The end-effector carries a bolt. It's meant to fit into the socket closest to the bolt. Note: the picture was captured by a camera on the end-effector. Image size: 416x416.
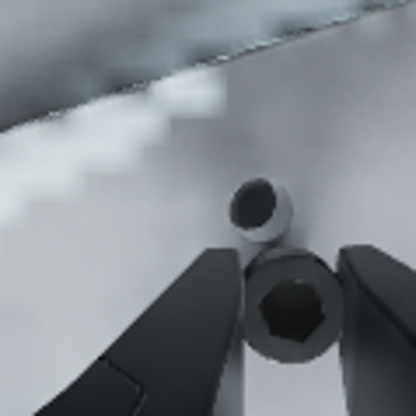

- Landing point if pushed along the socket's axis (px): [274, 273]
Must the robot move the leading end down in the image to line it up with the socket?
No
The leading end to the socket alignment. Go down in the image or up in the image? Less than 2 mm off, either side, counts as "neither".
Up
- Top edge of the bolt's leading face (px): [275, 246]
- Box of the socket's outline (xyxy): [230, 178, 292, 241]
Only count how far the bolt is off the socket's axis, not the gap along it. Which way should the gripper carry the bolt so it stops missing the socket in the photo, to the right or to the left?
It should carry it to the left.
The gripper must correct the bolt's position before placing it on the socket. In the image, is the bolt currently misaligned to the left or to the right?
To the right
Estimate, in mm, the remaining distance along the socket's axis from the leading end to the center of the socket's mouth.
Hard to tell from nearly end-on: probably 0 to 9 mm. A look from the side would settle it.
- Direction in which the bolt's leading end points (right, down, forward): [0.00, -0.02, 1.00]
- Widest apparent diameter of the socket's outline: 63 px
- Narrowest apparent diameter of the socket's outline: 61 px
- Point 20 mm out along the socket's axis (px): [285, 226]
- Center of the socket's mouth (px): [261, 210]
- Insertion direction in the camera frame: [-0.10, -0.05, 0.99]
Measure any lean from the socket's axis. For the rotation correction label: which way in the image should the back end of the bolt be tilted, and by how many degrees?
Right, 5.4°
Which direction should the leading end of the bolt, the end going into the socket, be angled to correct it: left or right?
left
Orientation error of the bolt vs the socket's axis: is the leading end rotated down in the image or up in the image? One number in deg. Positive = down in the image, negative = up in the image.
1.5
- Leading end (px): [275, 274]
